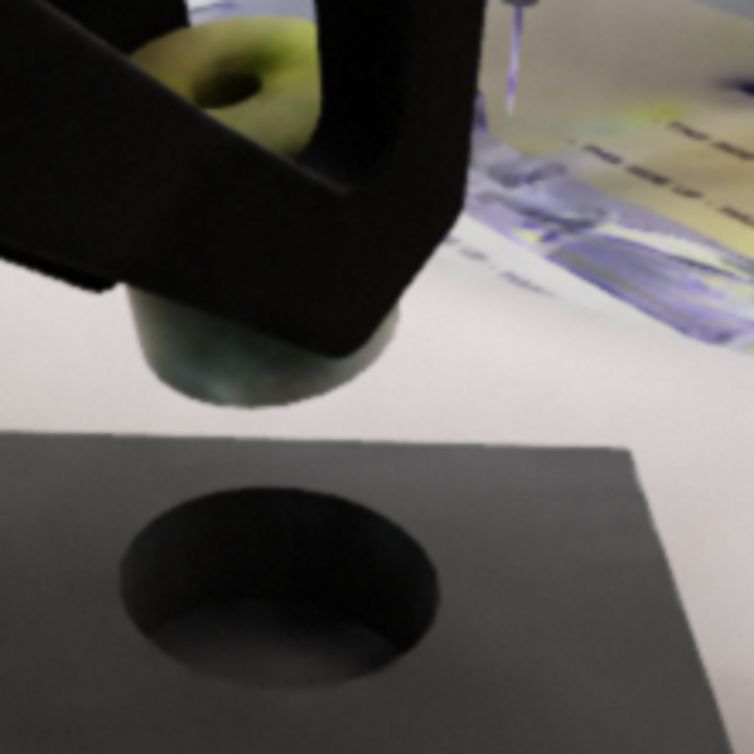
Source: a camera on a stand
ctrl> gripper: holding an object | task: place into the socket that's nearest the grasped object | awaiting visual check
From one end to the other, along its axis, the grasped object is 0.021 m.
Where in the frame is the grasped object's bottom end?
(266, 319)
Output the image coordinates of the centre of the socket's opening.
(276, 579)
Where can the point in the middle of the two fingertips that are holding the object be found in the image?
(264, 251)
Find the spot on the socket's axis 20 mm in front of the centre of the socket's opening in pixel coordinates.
(285, 367)
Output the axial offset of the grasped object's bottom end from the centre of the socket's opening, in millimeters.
23.1
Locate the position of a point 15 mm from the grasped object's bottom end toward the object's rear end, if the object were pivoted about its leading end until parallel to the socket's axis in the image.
(273, 135)
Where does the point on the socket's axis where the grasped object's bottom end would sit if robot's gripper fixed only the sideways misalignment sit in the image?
(286, 332)
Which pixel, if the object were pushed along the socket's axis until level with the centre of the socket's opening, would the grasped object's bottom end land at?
(258, 564)
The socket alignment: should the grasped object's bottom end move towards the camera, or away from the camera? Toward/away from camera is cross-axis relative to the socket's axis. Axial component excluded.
Towards
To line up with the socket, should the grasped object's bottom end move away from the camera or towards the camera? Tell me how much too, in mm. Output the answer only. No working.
1.9 mm towards
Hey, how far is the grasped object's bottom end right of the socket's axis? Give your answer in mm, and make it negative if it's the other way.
-1.5
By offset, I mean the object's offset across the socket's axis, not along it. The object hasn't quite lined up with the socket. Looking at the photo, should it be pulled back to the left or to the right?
It should be pulled back to the right.
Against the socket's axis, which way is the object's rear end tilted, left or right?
Left
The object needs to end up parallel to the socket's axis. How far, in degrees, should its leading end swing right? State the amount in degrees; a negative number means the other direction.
-9
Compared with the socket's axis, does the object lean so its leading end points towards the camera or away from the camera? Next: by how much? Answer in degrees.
9° away
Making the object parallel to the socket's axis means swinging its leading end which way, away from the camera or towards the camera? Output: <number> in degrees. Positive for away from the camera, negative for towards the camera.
-9
